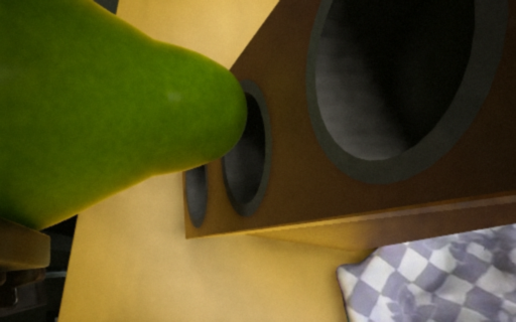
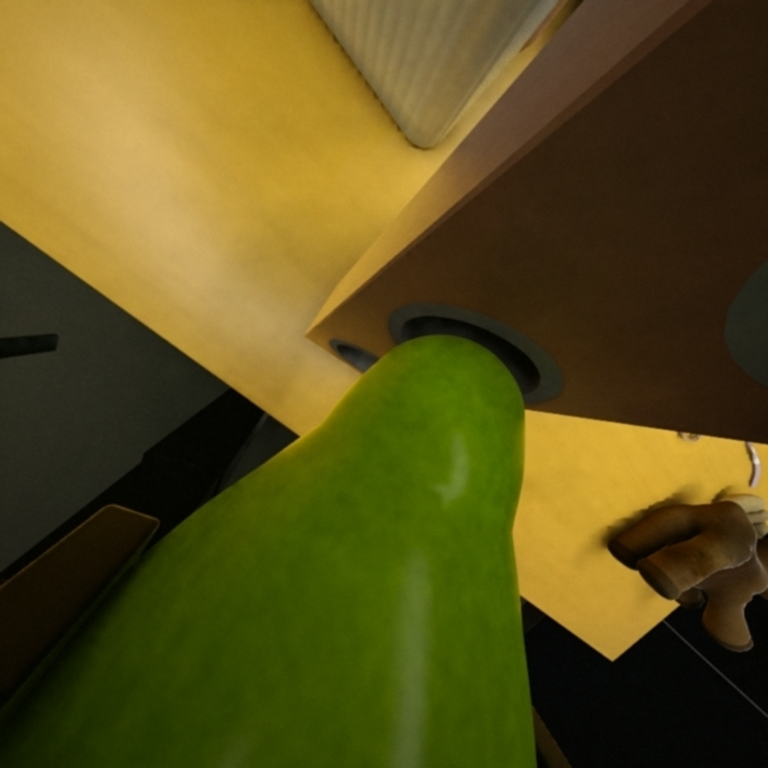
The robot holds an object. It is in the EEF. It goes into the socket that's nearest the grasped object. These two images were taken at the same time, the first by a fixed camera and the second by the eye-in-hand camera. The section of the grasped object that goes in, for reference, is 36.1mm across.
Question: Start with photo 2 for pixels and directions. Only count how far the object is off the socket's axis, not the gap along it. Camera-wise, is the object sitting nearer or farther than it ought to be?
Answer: nearer

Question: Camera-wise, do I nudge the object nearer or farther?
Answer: farther
